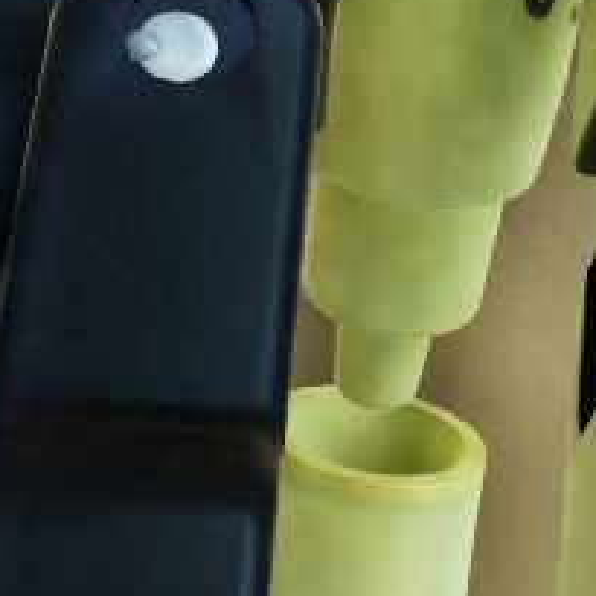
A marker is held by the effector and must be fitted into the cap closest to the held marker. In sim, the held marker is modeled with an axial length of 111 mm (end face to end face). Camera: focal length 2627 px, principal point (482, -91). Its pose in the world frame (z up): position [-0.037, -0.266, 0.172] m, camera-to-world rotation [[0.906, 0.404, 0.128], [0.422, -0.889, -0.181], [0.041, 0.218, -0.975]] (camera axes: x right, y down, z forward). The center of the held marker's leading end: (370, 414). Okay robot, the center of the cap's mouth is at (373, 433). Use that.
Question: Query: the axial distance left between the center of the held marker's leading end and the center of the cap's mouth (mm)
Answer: 2.8 mm
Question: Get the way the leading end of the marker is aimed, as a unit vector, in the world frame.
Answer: [0.27, -0.95, -0.15]
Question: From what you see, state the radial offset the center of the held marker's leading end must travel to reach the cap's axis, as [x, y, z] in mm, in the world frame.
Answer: [0.6, 0.2, -3.5]
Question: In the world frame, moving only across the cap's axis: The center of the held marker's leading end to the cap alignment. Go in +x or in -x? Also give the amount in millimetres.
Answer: +x, 0.6 mm
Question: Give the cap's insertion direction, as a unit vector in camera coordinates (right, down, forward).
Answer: [-0.18, 0.96, 0.21]
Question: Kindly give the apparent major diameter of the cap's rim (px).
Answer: 188 px
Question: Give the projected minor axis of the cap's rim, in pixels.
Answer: 77 px
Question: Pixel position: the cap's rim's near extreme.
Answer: (366, 472)
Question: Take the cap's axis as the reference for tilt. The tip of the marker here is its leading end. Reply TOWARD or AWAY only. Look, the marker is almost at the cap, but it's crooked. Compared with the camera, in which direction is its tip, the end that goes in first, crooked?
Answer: AWAY
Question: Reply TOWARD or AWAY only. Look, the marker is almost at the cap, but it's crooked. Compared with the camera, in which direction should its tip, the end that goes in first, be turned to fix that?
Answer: TOWARD
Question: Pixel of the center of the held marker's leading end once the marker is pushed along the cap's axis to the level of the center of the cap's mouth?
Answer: (363, 453)
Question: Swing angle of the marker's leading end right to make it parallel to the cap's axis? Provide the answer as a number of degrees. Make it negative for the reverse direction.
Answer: -1
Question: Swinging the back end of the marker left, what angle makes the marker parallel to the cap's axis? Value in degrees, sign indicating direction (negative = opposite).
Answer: -1
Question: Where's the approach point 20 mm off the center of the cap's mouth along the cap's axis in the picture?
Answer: (426, 148)
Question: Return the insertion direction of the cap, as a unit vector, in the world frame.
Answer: [0.25, -0.97, 0.00]
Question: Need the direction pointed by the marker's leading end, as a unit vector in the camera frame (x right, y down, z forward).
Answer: [-0.16, 0.92, 0.35]
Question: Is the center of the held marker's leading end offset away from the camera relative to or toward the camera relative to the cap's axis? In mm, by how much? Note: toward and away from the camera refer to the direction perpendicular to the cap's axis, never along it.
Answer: Toward, 3.5 mm
